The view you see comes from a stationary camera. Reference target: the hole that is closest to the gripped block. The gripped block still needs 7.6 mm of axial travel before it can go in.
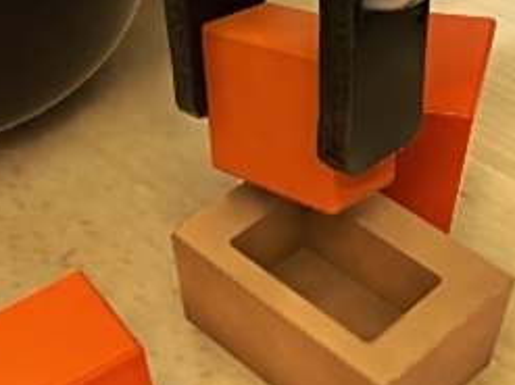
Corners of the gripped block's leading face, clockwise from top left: (209,169), (273,139), (398,183), (332,218)
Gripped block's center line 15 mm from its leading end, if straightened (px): (300,110)
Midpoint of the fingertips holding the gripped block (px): (297,133)

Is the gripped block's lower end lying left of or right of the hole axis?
Left

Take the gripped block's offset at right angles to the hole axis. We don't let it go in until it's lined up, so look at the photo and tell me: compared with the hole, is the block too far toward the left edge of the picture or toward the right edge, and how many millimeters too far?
Toward the left edge, 7 mm
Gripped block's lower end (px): (300,176)

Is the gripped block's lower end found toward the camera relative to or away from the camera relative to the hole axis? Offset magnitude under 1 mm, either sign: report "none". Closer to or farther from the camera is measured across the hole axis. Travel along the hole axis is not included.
Away

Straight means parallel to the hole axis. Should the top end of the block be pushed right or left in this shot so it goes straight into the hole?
Right.

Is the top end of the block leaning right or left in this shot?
Left.

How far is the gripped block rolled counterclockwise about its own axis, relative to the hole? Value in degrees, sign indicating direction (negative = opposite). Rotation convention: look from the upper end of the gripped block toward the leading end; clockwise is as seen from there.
0
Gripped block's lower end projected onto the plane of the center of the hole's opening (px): (300,205)
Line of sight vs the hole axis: 46°

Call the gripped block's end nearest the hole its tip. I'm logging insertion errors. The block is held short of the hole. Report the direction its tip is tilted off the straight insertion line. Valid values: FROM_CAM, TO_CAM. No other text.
TO_CAM

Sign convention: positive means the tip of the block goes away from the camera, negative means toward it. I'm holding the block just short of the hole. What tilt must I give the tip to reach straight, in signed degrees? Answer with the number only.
15
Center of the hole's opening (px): (333,261)
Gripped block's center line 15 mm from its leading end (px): (297,100)
